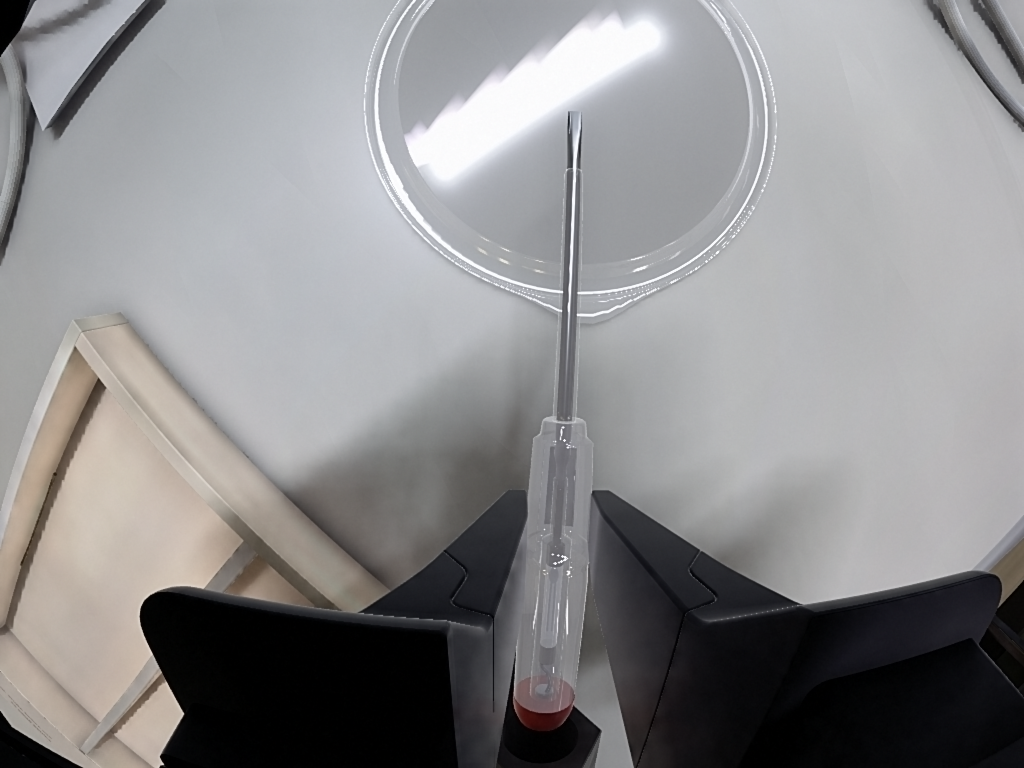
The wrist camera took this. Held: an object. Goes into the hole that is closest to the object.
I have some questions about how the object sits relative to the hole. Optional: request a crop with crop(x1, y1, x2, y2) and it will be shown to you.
crop(410, 518, 660, 768)
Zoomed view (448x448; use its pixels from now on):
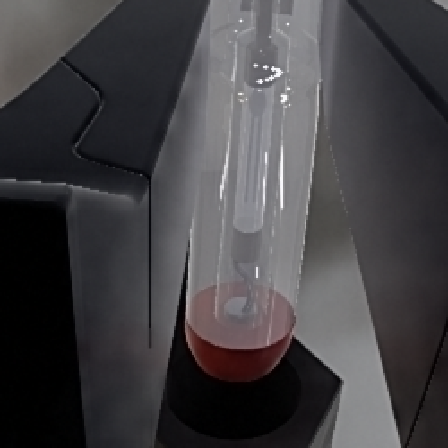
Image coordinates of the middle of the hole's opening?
(233, 387)
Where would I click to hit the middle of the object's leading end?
(236, 357)
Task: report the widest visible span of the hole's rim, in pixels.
137 px
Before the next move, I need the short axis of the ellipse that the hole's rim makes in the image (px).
99 px
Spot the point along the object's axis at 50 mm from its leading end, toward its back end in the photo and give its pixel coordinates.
(261, 53)
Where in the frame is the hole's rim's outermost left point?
(164, 383)
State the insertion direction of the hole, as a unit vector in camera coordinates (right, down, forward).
[-0.01, 0.98, 0.22]
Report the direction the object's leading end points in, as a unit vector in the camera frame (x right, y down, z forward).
[-0.04, 0.99, 0.13]
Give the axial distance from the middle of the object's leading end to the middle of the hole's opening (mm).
7 mm
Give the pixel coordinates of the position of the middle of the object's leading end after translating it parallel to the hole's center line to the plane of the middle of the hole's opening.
(234, 385)
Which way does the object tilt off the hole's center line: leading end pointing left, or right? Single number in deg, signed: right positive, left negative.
-1
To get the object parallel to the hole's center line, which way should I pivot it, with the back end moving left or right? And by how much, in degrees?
left, 1°
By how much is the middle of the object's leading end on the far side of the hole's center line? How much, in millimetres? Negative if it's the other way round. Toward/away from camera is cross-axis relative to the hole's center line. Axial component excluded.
0
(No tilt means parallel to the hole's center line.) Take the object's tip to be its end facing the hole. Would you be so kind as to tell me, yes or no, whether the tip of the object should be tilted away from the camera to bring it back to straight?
Yes
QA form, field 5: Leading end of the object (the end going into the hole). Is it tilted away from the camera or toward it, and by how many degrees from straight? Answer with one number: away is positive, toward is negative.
-5°
